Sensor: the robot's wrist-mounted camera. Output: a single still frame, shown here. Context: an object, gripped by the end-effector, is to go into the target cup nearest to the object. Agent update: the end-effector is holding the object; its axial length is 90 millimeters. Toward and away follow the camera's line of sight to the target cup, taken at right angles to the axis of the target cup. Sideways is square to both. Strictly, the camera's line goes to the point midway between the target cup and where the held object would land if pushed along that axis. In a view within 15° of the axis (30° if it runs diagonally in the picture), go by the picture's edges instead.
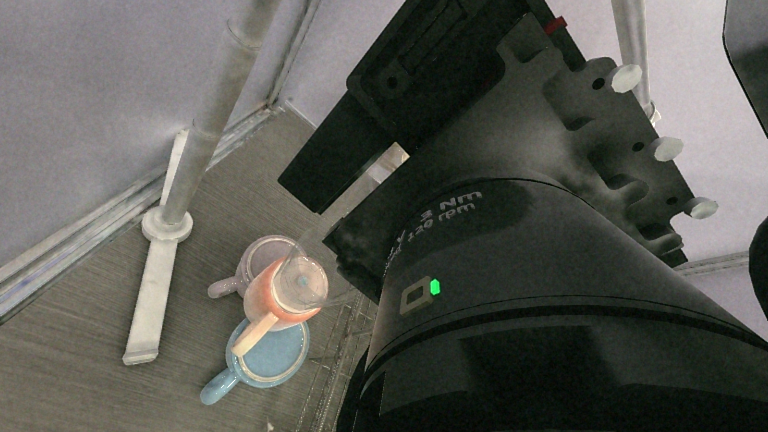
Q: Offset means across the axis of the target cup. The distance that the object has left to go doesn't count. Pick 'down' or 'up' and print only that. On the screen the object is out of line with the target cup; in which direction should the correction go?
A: down
